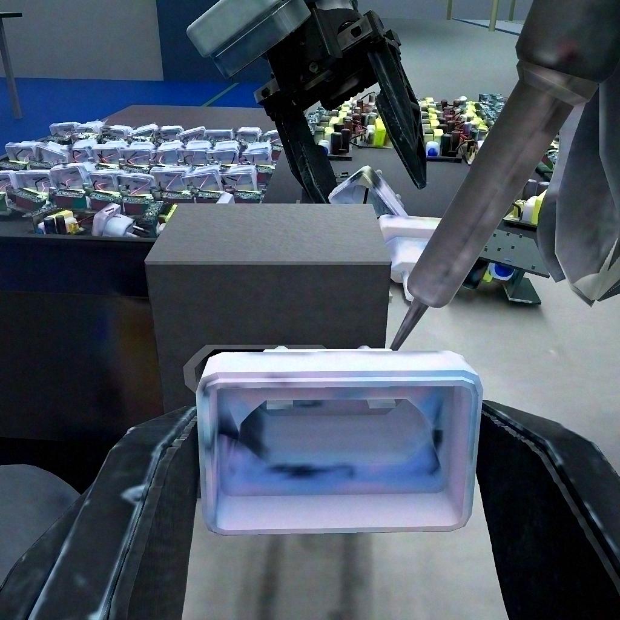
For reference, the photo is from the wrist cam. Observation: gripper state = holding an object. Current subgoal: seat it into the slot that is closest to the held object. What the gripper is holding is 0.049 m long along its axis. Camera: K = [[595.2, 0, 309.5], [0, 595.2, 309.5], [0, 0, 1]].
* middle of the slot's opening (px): x=265, y=375
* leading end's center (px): x=322, y=351
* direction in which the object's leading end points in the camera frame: [-0.04, -0.27, 0.96]
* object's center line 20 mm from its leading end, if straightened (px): x=325, y=403
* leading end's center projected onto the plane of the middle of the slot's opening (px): x=320, y=322

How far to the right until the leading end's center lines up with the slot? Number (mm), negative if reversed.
-13.9

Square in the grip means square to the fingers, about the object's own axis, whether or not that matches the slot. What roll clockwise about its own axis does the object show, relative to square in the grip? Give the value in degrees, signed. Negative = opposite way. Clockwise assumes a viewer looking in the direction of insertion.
-2

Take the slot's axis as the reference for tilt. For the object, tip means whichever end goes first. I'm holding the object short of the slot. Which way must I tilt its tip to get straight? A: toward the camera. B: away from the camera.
A

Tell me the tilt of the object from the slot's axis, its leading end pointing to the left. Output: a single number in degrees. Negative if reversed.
1

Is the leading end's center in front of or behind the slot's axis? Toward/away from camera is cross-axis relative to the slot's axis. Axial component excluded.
in front
